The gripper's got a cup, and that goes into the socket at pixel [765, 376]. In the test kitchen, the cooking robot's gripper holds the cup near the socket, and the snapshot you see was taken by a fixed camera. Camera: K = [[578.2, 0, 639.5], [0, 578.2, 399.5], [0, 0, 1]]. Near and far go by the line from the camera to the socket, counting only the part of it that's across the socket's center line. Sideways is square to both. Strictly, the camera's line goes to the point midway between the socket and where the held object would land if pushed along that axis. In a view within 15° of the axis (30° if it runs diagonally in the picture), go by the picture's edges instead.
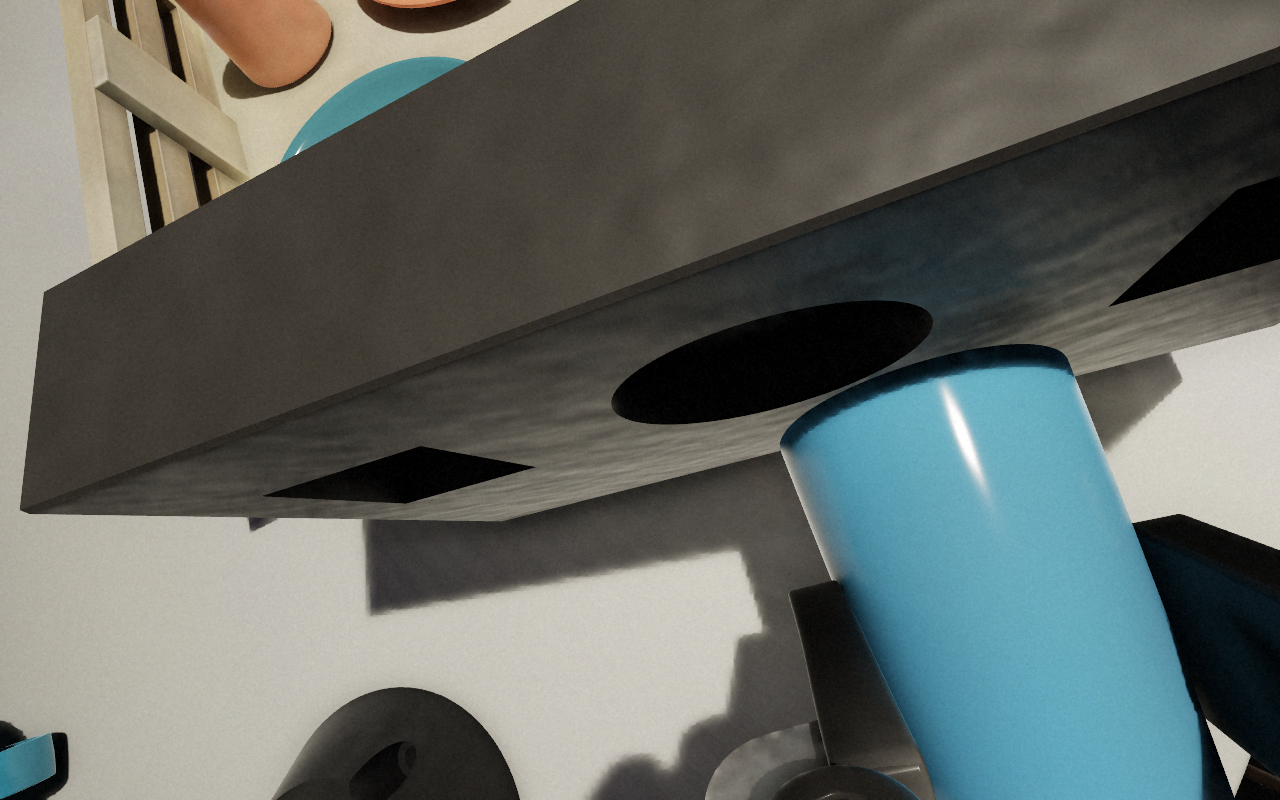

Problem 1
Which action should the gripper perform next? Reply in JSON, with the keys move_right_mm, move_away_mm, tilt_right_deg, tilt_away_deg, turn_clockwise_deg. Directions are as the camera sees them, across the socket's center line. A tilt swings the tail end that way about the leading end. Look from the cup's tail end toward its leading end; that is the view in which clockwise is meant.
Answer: {"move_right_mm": -17.4, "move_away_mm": -20.6, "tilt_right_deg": -2, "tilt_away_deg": 7, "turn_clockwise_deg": 0}
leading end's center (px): [911, 411]
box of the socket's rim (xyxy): [612, 300, 931, 424]
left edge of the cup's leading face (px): [781, 449]
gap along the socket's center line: 6 mm
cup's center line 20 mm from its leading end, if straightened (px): [957, 544]
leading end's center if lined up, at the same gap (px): [777, 420]
